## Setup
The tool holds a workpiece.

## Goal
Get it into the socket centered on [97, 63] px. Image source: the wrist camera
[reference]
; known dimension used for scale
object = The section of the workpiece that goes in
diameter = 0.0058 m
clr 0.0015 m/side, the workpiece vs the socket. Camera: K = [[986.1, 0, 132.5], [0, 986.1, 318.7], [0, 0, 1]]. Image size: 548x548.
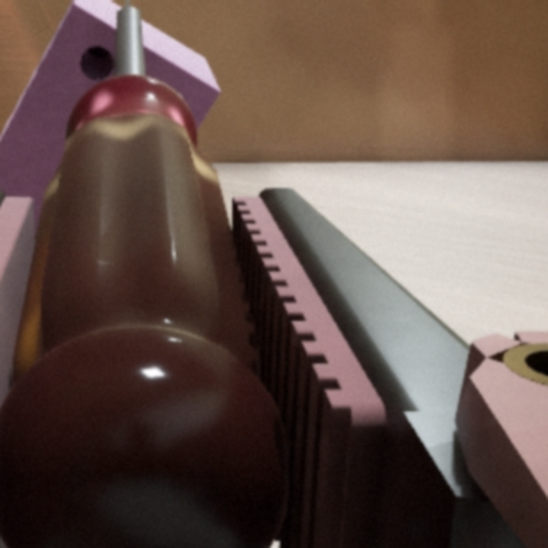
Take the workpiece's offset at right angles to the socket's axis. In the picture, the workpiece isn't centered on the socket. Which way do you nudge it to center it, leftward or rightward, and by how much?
Leftward, 8 mm

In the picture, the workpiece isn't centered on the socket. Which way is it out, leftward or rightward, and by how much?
Rightward, 8 mm

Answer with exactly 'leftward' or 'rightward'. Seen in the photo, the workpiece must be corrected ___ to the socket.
leftward

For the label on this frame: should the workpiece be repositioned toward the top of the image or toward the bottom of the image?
Bottom

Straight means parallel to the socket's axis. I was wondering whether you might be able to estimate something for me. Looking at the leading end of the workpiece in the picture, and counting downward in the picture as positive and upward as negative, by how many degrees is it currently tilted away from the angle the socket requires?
-4°

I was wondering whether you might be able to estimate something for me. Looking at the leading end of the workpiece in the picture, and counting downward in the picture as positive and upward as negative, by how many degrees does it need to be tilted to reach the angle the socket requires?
+4°
